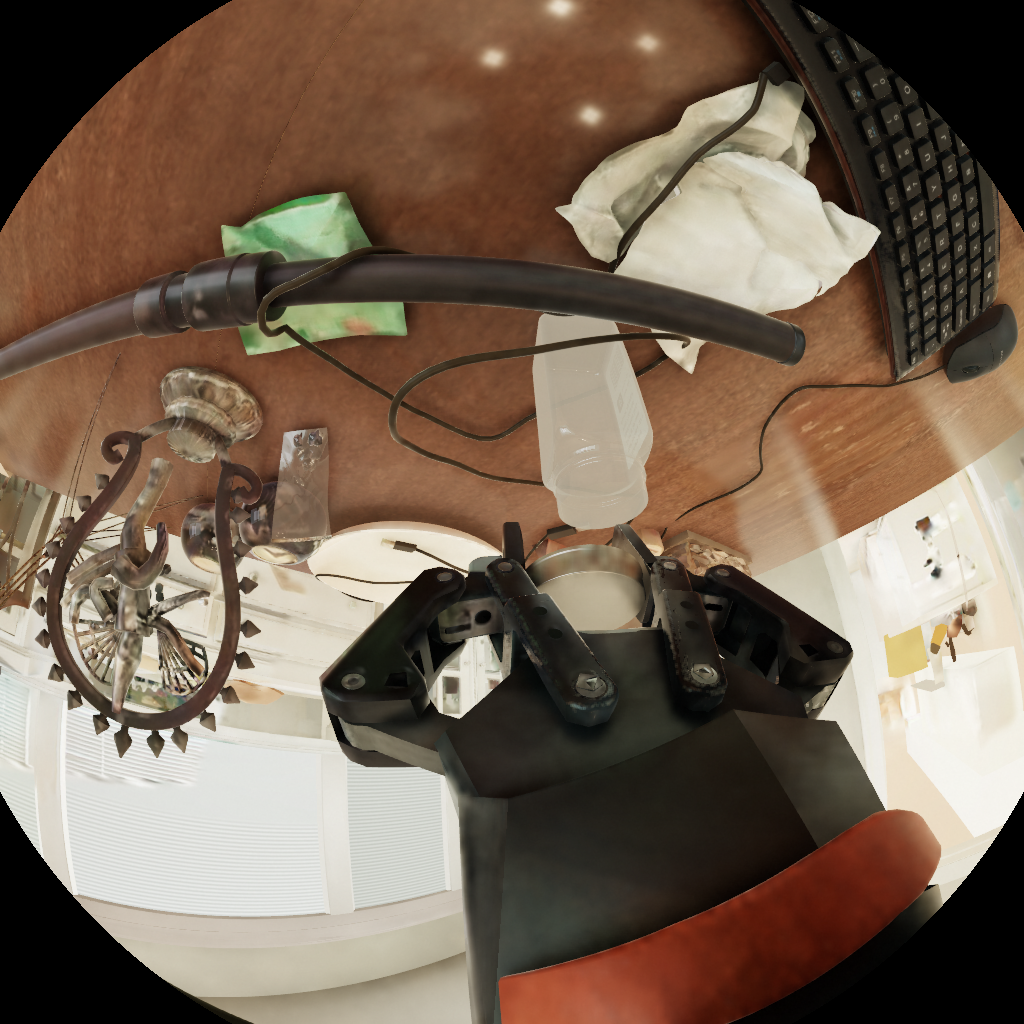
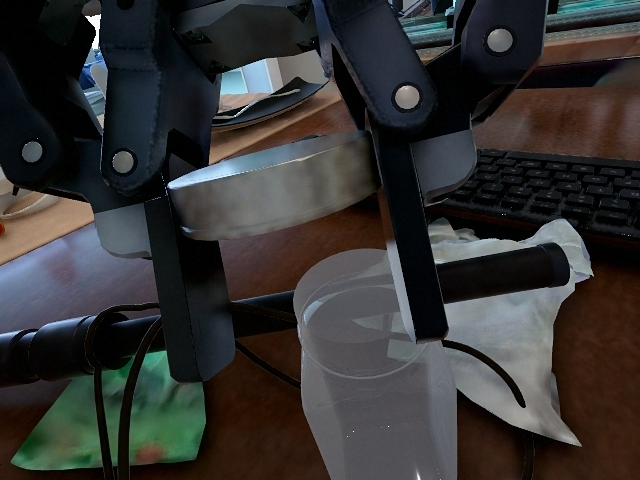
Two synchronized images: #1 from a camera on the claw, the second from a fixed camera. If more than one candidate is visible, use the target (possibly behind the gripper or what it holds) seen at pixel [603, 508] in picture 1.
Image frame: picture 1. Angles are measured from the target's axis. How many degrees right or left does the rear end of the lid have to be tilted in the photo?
2° left.
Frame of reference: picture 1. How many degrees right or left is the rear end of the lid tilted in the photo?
2° right.
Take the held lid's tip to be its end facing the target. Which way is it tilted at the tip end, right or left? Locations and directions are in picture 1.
left
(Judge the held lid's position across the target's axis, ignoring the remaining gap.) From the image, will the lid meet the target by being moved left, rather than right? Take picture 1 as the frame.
No
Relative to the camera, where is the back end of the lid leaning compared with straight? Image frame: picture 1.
Toward the camera
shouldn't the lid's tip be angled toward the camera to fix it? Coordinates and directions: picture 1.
yes
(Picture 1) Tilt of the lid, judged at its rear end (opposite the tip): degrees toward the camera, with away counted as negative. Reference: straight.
15°
